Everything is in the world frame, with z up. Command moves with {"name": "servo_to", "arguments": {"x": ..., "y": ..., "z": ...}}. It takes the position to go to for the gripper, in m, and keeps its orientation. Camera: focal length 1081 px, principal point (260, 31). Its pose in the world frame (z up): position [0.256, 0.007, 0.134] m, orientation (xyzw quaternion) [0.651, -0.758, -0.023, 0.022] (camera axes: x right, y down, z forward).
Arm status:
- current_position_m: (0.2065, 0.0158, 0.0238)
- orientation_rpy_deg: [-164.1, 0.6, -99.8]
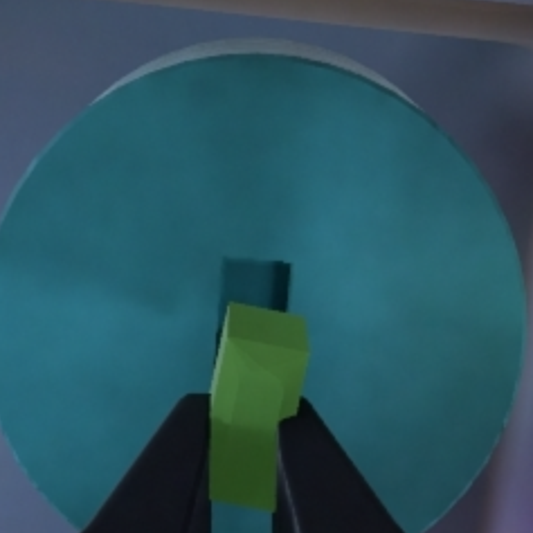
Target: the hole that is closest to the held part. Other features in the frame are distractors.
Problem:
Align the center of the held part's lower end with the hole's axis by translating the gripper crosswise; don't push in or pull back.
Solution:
{"name": "servo_to", "arguments": {"x": 0.2061, "y": 0.0158, "z": 0.0238}}
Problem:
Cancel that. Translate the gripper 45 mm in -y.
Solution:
{"name": "servo_to", "arguments": {"x": 0.2065, "y": -0.0292, "z": 0.0238}}
